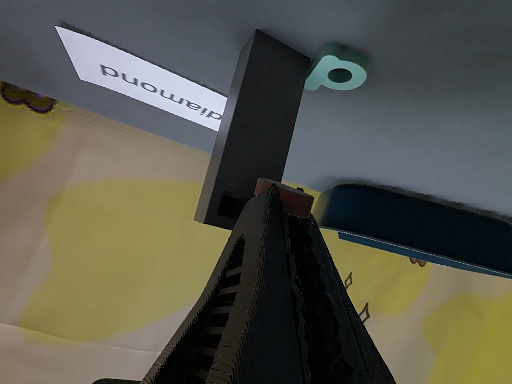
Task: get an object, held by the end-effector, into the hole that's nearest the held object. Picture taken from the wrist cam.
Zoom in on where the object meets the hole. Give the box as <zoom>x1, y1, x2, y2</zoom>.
<zoom>180, 90, 330, 240</zoom>
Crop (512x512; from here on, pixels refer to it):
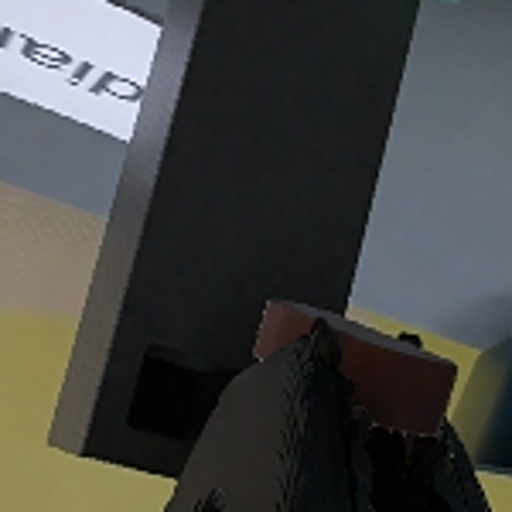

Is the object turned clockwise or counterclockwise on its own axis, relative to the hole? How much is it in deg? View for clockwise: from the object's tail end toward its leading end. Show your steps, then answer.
Across its leading end, its midline runs from (280, 358) to (295, 302)
Matched to the hole, that would run from (278, 358) to (297, 303)
So it's rolled about 4° counterclockwise
=> Counterclockwise, 4°

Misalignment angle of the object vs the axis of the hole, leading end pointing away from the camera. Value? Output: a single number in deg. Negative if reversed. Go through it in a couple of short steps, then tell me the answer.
Leading end at (287, 330)
20 mm back along its center line: (369, 372)
If it were straight, that would be at (385, 321)
The difference has a component of 13.7 px closer to the camera
At about 10.0 px/mm, that's 13.7 / 10.0 = 1.4 mm
Its tail end leans asin(1.4 / 20) = 4° that way, so its leading end points farther from the camera
=> 4

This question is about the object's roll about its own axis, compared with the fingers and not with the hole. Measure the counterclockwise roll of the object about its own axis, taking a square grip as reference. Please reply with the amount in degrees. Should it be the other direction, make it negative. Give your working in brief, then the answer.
Across its leading end, its midline runs from (280, 358) to (295, 302)
Square in the fingers, that would run from (276, 357) to (298, 303)
So it's rolled about 7° counterclockwise
=> 7

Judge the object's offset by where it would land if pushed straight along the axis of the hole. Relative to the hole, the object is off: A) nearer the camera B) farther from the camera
B

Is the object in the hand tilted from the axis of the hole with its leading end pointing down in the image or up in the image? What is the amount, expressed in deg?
Up, 13°

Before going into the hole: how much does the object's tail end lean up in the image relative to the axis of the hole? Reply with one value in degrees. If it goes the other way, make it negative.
-13

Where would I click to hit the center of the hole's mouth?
(187, 397)

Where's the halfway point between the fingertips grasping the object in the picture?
(328, 372)

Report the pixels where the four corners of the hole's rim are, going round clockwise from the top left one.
(147, 341), (246, 370), (225, 452), (124, 426)

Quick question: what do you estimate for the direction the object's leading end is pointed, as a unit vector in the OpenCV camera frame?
[-0.33, -0.20, 0.92]

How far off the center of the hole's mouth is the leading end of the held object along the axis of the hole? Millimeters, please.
20.9 mm

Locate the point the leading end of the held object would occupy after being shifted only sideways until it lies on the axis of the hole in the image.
(253, 402)

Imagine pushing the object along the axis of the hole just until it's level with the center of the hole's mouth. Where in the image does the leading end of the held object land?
(217, 337)

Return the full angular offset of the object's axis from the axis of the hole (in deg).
13°
